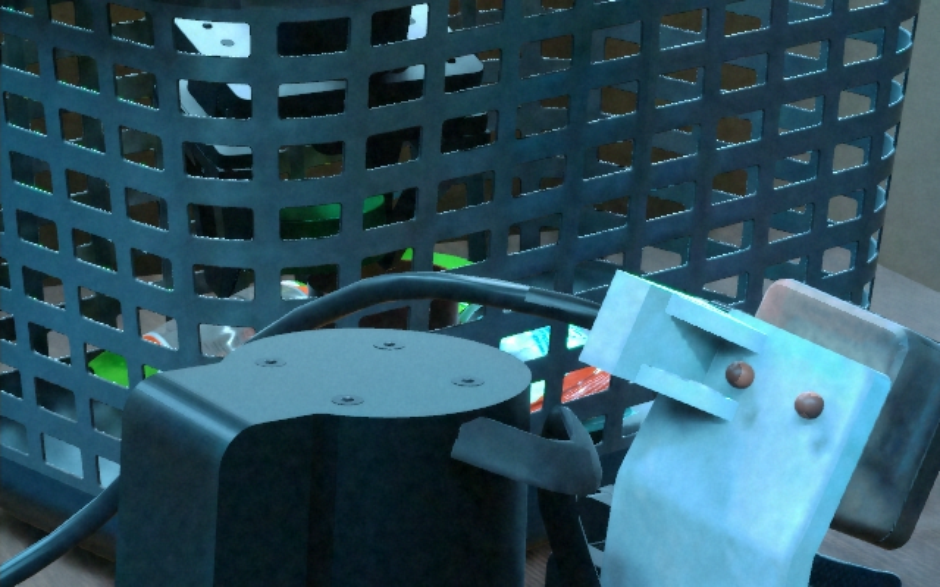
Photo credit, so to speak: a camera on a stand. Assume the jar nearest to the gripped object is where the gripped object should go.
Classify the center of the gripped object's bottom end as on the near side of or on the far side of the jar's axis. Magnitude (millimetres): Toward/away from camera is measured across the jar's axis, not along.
9.4 mm to the near side
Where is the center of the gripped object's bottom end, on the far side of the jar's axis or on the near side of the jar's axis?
near side
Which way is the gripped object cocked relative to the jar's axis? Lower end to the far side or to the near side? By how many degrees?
1° to the near side
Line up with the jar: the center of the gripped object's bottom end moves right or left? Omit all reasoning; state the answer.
right
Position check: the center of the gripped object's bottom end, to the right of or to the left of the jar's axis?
left
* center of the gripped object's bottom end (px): (301, 252)
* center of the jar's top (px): (382, 279)
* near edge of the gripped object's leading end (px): (300, 275)
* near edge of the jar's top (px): (383, 301)
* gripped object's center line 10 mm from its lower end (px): (301, 227)
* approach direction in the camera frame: [-0.01, 0.96, 0.29]
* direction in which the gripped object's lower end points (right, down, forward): [0.02, 0.96, 0.27]
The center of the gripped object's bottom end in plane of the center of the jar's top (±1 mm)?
no
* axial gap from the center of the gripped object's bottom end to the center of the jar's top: 13.6 mm
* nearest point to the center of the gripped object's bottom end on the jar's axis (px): (382, 245)
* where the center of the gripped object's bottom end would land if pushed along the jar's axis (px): (302, 286)
